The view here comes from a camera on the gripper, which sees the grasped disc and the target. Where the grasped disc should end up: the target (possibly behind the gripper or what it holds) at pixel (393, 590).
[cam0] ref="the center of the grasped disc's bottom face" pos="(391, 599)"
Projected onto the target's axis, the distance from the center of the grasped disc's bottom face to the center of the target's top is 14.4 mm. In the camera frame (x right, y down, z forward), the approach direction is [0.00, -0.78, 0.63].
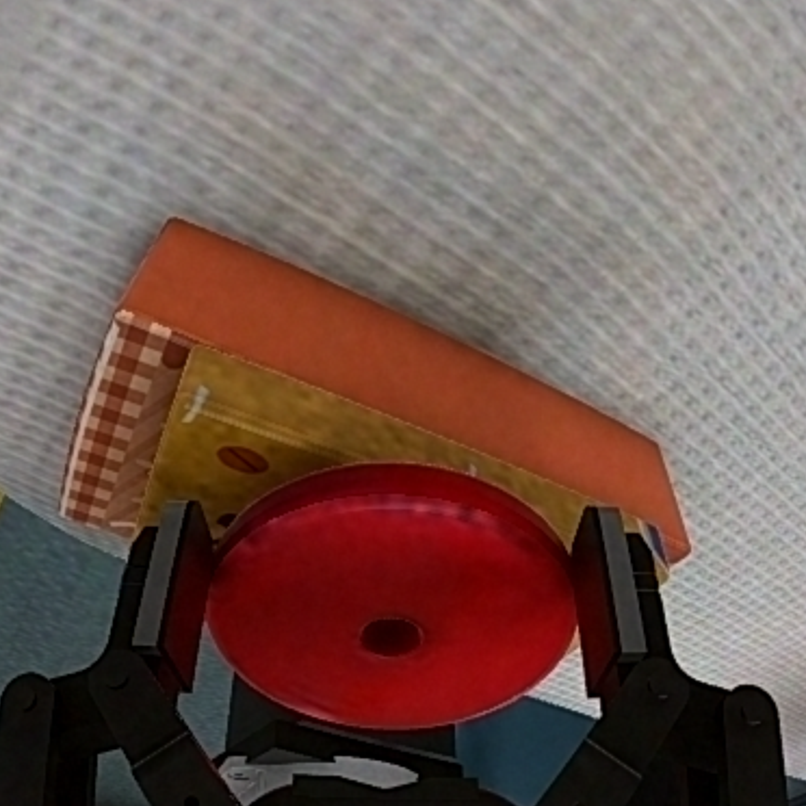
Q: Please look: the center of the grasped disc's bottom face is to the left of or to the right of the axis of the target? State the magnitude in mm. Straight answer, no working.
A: left, 0.6 mm

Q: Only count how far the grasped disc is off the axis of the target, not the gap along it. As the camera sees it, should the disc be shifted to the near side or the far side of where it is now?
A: the far side

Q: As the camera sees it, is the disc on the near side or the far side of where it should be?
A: the near side

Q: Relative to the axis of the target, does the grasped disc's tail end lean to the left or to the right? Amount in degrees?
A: left, 1°

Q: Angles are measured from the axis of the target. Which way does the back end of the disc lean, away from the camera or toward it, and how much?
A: Toward the camera, 9 degrees.

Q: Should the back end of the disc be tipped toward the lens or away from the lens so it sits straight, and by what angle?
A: Away from the lens, 9°
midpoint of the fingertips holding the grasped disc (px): (392, 507)
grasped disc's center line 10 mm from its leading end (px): (391, 629)
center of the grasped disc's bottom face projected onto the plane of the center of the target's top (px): (391, 554)
